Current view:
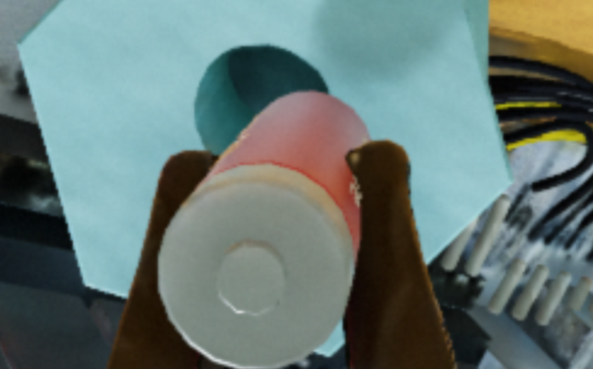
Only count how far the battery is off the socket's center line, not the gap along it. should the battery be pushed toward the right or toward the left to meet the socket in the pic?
toward the left
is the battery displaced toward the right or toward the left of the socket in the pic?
toward the right
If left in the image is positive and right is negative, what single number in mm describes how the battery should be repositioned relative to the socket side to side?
+6.0 mm
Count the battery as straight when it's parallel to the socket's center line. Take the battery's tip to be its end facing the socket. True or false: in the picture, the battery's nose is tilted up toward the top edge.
False
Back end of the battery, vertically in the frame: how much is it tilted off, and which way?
5°, up
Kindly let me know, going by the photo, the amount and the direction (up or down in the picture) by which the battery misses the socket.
Down, 3.4 mm
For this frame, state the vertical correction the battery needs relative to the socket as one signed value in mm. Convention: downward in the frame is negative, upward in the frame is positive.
+3.4 mm
